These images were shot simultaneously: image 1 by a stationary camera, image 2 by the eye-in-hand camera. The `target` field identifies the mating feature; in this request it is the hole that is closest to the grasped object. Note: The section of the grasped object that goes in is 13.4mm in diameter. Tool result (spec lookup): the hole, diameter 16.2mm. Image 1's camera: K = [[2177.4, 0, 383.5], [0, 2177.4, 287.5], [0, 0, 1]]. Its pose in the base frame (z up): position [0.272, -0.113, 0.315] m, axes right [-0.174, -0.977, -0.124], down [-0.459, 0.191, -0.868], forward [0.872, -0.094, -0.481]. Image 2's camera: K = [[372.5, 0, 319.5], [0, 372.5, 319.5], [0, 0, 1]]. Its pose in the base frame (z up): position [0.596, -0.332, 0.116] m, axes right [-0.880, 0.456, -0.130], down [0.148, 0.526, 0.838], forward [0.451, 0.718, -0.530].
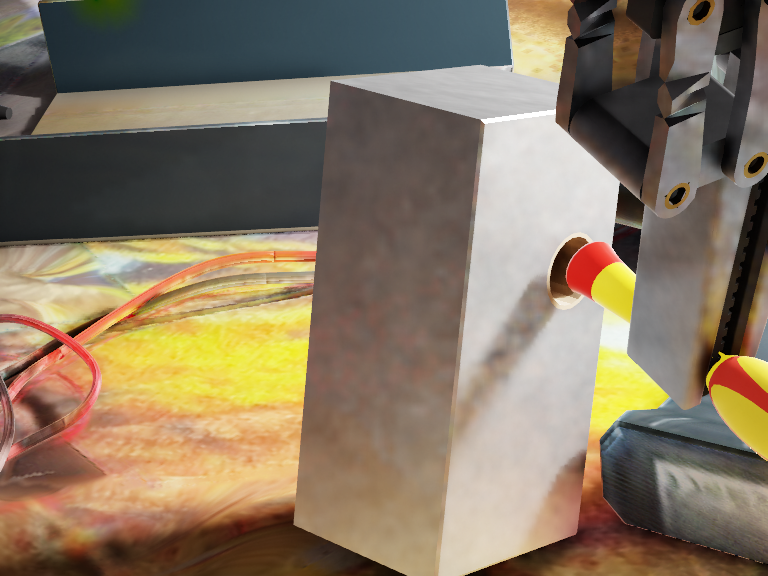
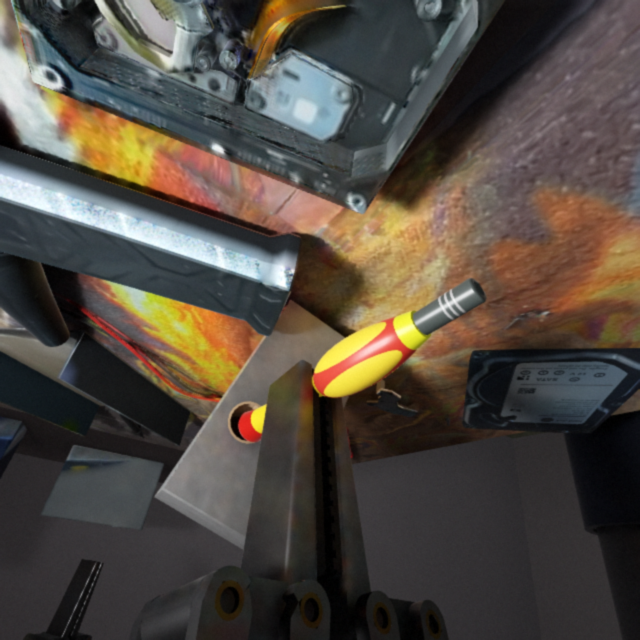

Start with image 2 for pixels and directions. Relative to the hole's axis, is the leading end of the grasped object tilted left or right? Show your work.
Leading end at (250, 427)
50 mm back along its center line: (326, 382)
If it were straight, that would be at (292, 395)
The difference has a component of 37.1 px right
At about 2.76 px/mm, that's 37.1 / 2.76 = 13.4 mm
Its back end leans asin(13.4 / 50) = 16° that way, so its leading end points left
Answer: Left
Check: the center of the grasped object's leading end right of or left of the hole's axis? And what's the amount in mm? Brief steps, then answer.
Leading end at (250, 427), hole at (248, 421)
Gap along the axis ≈ 4.5 mm
Pushed straight in, it lands at (247, 429)
Its miss has a component of 0.4 px left
Scale that way ≈ 2.23 px/mm
Offset = 0.4 / 2.23 = 0.2 mm
Answer: Left, 0.2 mm
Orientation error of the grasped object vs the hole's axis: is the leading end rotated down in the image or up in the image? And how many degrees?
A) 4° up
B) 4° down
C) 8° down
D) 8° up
C
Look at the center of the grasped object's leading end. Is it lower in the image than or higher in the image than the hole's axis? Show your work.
Leading end at (250, 427), hole at (248, 421)
Gap along the axis ≈ 4.5 mm
Pushed straight in, it lands at (247, 429)
Its miss has a component of 8.0 px down in the image
Scale that way ≈ 2.3 px/mm
Offset = 8.0 / 2.3 = 3.5 mm
Answer: Lower
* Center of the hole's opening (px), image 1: (571, 271)
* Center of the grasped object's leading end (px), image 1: (585, 263)
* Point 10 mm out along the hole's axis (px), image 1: (606, 281)
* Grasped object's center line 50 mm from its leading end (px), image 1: (729, 378)
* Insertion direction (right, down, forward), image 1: [-0.73, -0.25, 0.63]
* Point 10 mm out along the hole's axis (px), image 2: (255, 416)
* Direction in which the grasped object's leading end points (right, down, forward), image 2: [-0.64, 0.49, 0.59]
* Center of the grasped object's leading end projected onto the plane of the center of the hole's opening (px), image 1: (569, 258)
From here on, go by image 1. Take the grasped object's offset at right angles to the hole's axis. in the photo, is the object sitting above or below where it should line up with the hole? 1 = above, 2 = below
1
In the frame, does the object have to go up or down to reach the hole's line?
It has to go down in the frame.
